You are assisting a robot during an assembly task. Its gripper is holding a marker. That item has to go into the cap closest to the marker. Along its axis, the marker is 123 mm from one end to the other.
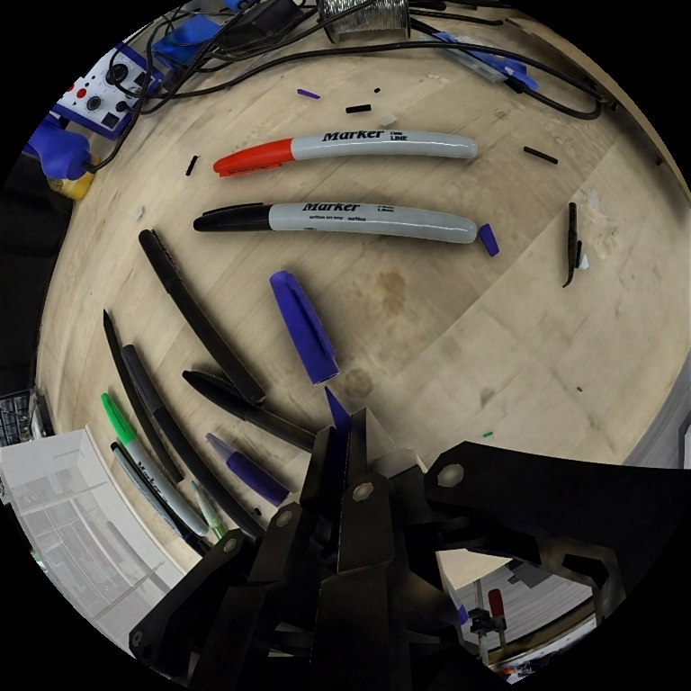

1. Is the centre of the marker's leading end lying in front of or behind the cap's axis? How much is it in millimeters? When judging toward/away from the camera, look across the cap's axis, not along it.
Unclear from this view: probably between 7.0 mm in front and 17.0 mm behind. I'd look again from closer, or from another side.

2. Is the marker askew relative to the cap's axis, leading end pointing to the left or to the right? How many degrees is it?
Left, 1°

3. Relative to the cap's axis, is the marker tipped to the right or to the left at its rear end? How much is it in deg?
Right, 1°

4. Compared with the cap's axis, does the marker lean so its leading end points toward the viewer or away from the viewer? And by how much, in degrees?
Away, 12°

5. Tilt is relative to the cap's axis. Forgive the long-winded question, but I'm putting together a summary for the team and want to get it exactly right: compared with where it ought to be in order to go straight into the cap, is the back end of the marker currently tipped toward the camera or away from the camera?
Toward

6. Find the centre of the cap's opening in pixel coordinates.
(326, 379)

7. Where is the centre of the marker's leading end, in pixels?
(325, 386)

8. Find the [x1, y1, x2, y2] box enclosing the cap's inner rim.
[315, 373, 337, 384]

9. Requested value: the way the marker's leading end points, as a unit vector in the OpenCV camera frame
[-0.46, -0.82, 0.35]

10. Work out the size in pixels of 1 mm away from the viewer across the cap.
0.2

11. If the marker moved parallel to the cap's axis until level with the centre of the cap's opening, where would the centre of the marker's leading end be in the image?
(322, 381)

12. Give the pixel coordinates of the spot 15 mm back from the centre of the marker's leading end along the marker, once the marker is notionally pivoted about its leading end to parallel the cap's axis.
(342, 420)

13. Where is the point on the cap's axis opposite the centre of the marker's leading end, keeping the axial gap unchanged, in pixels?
(329, 384)
